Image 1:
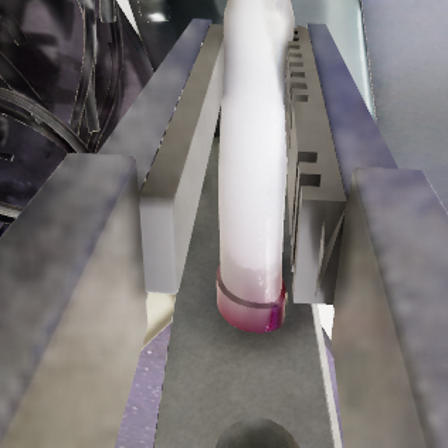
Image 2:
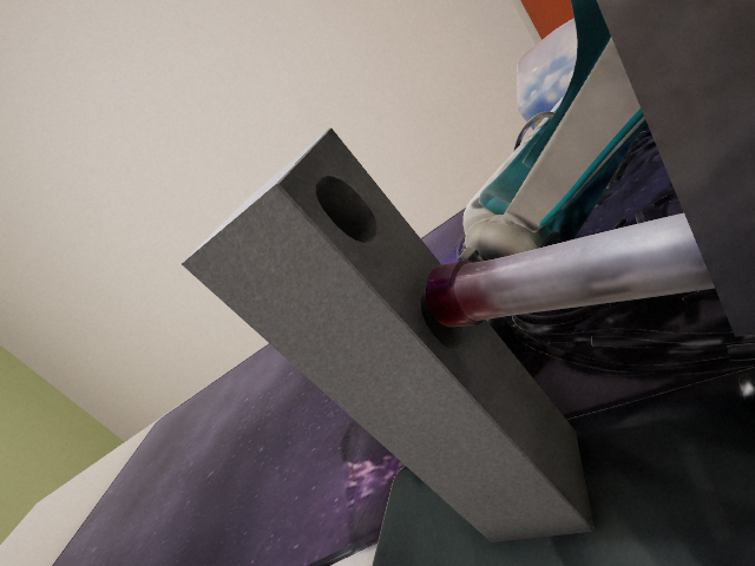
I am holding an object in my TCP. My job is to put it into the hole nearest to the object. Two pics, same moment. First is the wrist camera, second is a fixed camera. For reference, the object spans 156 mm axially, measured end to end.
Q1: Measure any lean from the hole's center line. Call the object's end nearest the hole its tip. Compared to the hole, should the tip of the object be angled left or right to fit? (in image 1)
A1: Right.
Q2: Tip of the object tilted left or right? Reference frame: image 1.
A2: Left
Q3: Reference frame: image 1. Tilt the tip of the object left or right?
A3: Right
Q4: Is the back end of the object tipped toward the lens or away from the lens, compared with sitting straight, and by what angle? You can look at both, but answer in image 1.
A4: Away from the lens, 4.2°
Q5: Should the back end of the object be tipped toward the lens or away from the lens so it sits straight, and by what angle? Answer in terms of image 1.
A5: Toward the lens, 4.2°
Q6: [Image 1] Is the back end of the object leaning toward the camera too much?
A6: No
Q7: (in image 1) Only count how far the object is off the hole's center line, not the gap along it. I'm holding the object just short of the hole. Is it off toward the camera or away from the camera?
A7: It's off toward the camera.
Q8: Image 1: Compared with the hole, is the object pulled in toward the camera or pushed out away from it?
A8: Pulled in
